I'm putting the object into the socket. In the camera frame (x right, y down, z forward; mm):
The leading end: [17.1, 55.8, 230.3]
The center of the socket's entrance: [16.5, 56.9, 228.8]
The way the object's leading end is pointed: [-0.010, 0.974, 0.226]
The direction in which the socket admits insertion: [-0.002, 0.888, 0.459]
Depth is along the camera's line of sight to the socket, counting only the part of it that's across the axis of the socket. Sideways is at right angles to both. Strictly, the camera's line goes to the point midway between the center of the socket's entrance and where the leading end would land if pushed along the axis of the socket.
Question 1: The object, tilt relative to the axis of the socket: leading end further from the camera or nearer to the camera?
nearer
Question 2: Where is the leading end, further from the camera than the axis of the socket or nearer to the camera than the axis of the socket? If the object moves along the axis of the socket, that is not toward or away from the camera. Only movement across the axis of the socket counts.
further
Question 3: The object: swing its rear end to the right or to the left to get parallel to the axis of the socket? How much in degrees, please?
right, 1°
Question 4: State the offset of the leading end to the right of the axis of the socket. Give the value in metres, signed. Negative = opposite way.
0.0004
